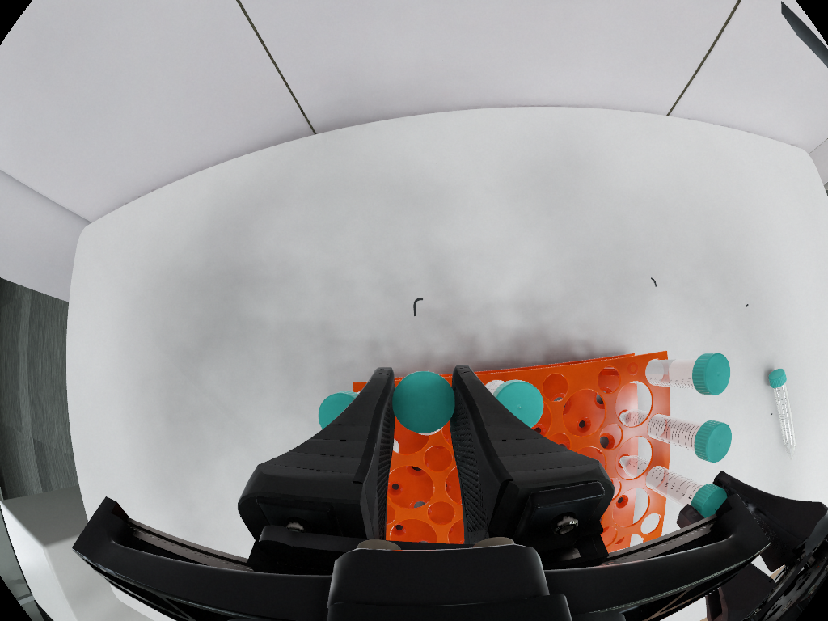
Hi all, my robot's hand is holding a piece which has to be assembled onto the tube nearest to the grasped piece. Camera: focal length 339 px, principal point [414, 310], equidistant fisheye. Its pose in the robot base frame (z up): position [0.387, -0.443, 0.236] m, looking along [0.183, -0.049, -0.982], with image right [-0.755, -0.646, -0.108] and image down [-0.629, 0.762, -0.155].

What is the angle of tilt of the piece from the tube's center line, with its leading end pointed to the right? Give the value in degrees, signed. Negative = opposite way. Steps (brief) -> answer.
Leading end at [423, 400]
10 mm back along its center line: [423, 402]
If it were straight, that would be at [420, 403]
The difference has a component of 3.2 px to the right
At about 3.03 px/mm, that's 3.2 / 3.03 = 1.1 mm
Its tail end leans asin(1.1 / 10) = 6° that way, so its leading end points to the left
=> -6

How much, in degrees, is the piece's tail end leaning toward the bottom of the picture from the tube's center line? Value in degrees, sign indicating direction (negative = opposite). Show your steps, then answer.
Leading end at [423, 400]
10 mm back along its center line: [423, 402]
If it were straight, that would be at [420, 403]
The difference has a component of 1.4 px toward the top of the picture
At about 2.98 px/mm, that's 1.4 / 2.98 = 0.5 mm
Its tail end leans asin(0.5 / 10) = 3° that way, so its leading end points toward the bottom of the picture
=> -3

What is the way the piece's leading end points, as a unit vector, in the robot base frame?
[0.05, 0.11, -0.99]

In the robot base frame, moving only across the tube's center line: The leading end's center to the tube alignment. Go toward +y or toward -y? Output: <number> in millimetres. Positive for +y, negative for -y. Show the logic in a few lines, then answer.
Move to the right ≈ 0.0 mm, along [-0.76, -0.65, 0.00]
Move toward the bottom of the picture ≈ 7.8 mm, along [-0.65, 0.76, 0.00]
y: 0.0 × -0.65 + 7.8 × 0.76 = 5.9 mm
=> 5.9

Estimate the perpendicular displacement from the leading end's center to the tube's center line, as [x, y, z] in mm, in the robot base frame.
[-5.0, 5.9, 0.0]

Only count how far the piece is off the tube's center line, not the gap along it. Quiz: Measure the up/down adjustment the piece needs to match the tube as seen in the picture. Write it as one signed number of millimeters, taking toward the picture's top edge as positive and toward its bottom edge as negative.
-7.8 mm

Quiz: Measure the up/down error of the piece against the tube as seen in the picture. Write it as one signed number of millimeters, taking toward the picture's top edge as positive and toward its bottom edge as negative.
+7.8 mm

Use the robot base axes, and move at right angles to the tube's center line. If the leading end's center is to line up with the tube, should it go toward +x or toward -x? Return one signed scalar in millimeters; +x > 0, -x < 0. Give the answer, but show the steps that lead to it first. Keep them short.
Move to the right ≈ 0.0 mm, along [-0.76, -0.65, 0.00]
Move toward the bottom of the picture ≈ 7.8 mm, along [-0.65, 0.76, 0.00]
x: 0.0 × -0.76 + 7.8 × -0.65 = -5.1 mm
=> -5.1

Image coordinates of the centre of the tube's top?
[426, 415]

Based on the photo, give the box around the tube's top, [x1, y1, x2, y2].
[405, 395, 446, 435]

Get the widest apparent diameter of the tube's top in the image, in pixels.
41 px

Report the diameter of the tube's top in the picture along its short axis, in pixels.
40 px

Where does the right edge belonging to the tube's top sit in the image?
[447, 415]

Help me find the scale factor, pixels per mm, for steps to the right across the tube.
2.5

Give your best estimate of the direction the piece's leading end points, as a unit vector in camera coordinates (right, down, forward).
[0.00, 0.20, 0.98]

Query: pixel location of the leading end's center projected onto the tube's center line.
[423, 421]

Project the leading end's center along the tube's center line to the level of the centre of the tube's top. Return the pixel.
[426, 396]
